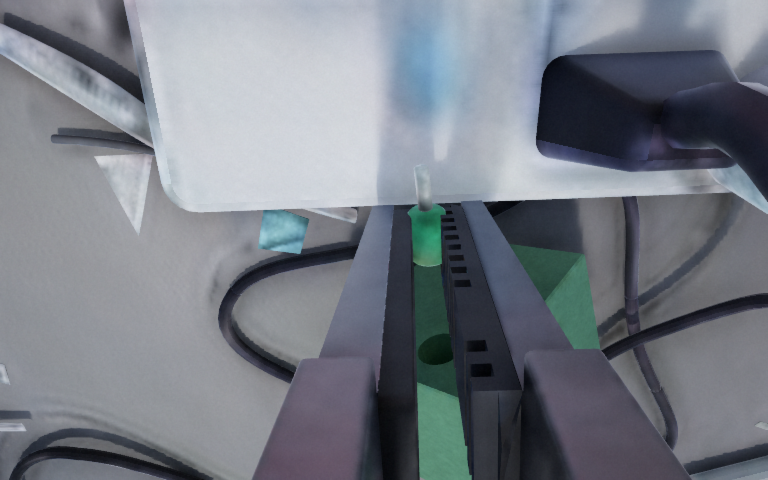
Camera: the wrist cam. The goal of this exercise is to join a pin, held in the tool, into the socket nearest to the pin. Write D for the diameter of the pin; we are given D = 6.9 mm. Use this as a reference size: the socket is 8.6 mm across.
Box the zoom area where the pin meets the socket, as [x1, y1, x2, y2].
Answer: [340, 70, 640, 370]
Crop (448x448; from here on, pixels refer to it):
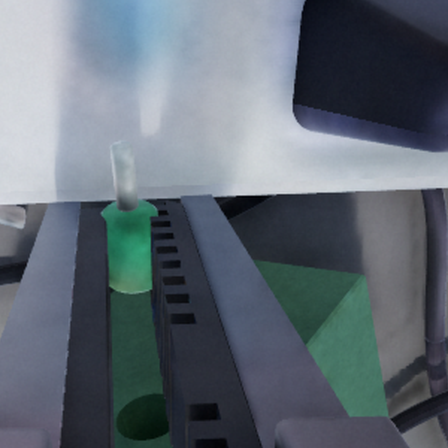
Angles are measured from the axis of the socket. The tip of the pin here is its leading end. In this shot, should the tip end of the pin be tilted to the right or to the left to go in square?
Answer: It should be tilted to the right.
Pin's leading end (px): (135, 280)
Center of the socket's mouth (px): (149, 416)
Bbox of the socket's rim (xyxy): [116, 393, 182, 440]
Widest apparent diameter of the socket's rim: 69 px
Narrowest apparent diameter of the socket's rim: 44 px
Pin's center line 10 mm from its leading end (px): (127, 201)
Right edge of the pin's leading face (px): (165, 276)
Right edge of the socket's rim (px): (182, 405)
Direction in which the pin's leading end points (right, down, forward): [0.13, 0.88, 0.45]
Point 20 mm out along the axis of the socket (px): (105, 283)
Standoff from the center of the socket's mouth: 19.3 mm
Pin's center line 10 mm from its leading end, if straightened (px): (111, 204)
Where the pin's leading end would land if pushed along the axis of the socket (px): (175, 409)
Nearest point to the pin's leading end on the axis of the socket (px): (106, 288)
